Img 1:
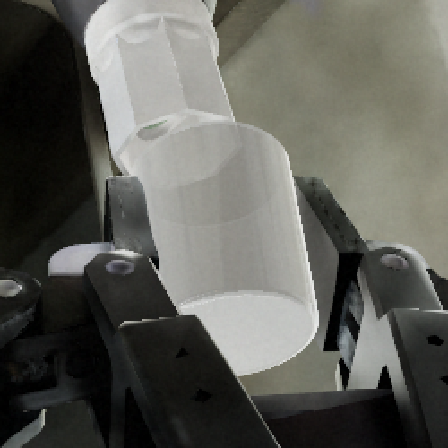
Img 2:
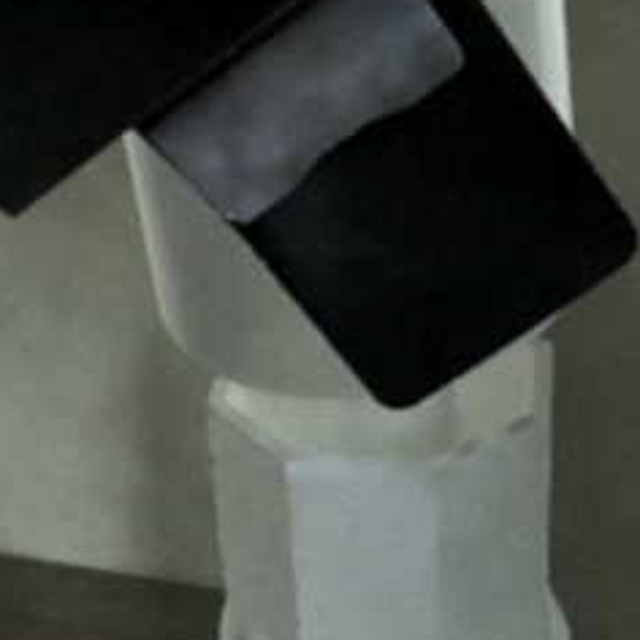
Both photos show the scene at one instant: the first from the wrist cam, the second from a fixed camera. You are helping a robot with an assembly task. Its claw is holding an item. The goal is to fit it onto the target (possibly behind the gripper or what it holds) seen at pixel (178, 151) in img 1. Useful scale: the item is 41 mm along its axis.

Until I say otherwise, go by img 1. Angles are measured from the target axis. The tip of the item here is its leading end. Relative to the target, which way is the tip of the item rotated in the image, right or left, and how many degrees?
Right, 5 degrees
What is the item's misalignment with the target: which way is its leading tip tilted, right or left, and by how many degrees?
Right, 5 degrees
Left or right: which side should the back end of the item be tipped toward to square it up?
Right
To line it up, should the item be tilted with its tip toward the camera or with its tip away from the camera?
Tilt it 8° with its tip toward the camera.
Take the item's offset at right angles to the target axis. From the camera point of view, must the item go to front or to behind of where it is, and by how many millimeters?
To front, 2 mm
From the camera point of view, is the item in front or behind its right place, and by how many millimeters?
Behind, 2 mm
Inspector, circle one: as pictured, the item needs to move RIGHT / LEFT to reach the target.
Left
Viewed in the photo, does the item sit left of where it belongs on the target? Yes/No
No
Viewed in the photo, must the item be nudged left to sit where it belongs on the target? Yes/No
Yes
